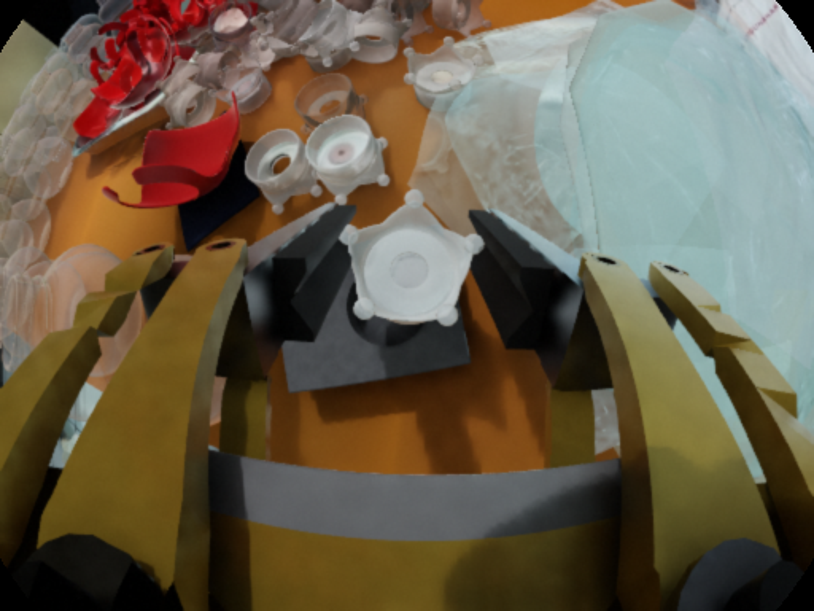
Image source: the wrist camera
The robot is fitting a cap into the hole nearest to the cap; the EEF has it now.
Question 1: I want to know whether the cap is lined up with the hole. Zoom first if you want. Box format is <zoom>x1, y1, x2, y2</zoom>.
<zoom>310, 160, 550, 400</zoom>
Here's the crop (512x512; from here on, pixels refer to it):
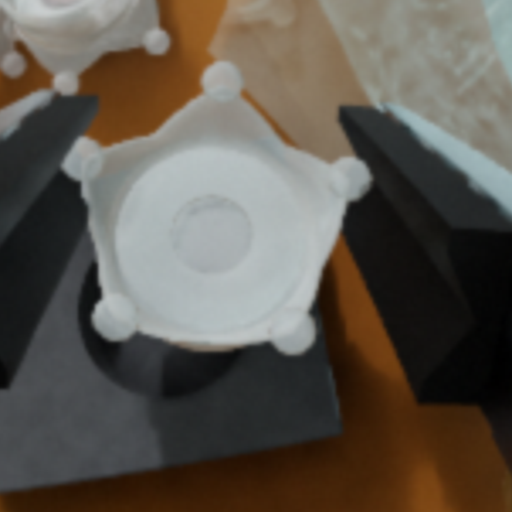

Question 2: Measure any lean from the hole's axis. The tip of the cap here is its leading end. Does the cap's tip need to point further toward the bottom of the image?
No

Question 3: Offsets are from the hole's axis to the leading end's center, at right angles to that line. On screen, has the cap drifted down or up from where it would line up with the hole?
Up

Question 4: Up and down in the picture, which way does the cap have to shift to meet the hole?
Down

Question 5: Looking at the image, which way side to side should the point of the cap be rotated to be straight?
Right

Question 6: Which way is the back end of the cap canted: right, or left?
It's canted right.
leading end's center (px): (210, 257)
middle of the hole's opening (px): (163, 307)
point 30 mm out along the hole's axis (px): (126, 283)

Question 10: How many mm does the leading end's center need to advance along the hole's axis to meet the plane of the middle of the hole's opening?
Unclear at this size: probably 5 to 22 mm. A closer look would settle it.
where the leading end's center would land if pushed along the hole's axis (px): (218, 267)
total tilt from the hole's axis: 10 degrees
